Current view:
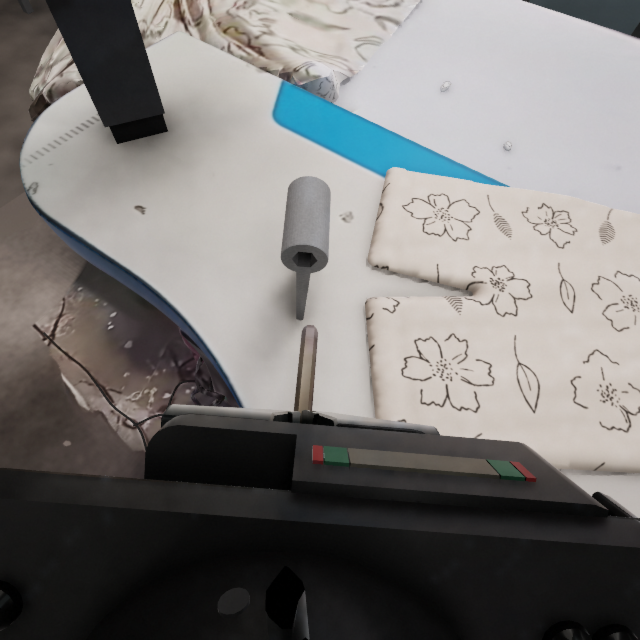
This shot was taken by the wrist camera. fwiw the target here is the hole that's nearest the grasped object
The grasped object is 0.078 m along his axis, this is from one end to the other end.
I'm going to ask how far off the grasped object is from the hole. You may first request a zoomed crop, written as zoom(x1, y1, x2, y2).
zoom(210, 180, 410, 380)
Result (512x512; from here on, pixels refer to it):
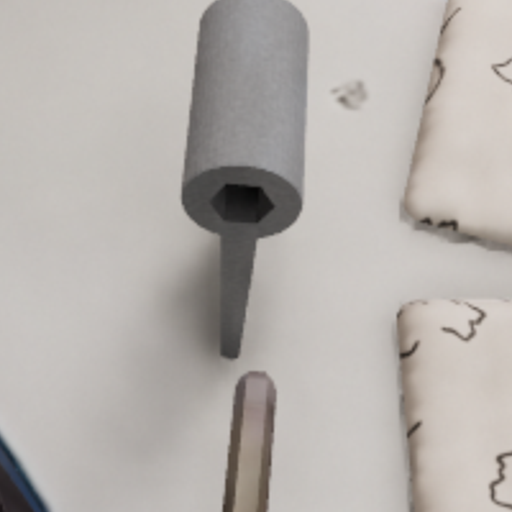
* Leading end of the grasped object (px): (256,378)
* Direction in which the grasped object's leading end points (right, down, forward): [0.07, -0.87, 0.49]
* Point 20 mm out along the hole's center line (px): (234,301)
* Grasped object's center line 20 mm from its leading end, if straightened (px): (250,494)
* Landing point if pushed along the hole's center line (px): (266,214)

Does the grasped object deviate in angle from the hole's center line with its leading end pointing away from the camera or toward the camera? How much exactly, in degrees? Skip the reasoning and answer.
Away, 1°

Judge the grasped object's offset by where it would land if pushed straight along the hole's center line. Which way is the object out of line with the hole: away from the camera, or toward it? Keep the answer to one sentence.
It is out of line away from the camera.

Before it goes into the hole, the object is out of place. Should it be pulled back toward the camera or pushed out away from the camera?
Pulled back
